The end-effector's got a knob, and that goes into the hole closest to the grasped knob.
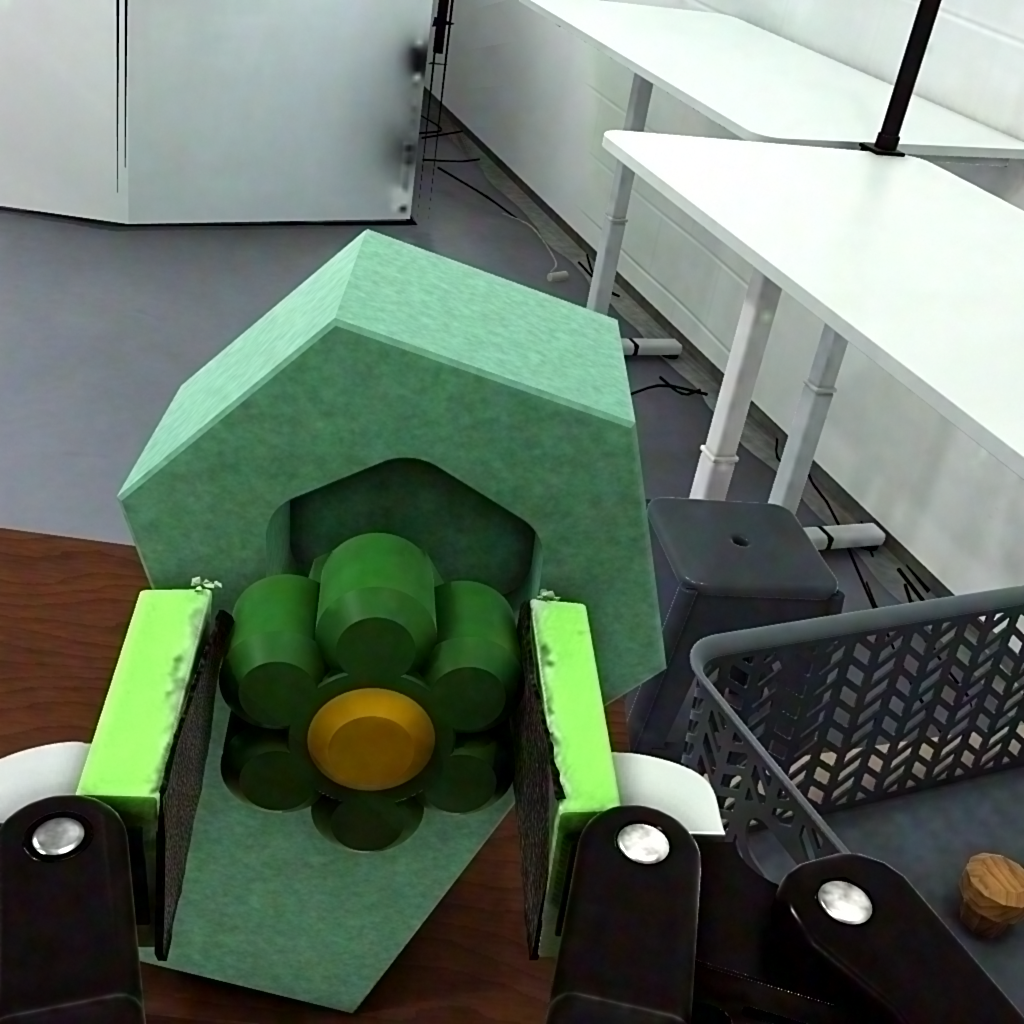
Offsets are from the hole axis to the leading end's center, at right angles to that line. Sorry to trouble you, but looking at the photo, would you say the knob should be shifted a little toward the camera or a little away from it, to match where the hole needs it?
toward
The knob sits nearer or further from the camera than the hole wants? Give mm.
Further, 1 mm.
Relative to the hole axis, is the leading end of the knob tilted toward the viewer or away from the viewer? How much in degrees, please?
away, 5 degrees
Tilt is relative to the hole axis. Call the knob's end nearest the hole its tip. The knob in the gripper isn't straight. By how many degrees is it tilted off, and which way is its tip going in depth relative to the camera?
5°, tip away from the camera
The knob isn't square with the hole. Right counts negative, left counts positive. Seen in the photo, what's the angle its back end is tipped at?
-5°
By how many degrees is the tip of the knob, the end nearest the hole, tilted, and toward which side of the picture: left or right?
5° to the left
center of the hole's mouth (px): (402, 588)
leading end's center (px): (375, 600)
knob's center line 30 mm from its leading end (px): (371, 730)
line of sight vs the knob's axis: 31 degrees
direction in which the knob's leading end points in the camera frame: [-0.09, -0.45, 0.89]
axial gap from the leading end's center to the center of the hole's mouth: 3 mm
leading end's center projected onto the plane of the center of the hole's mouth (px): (377, 589)
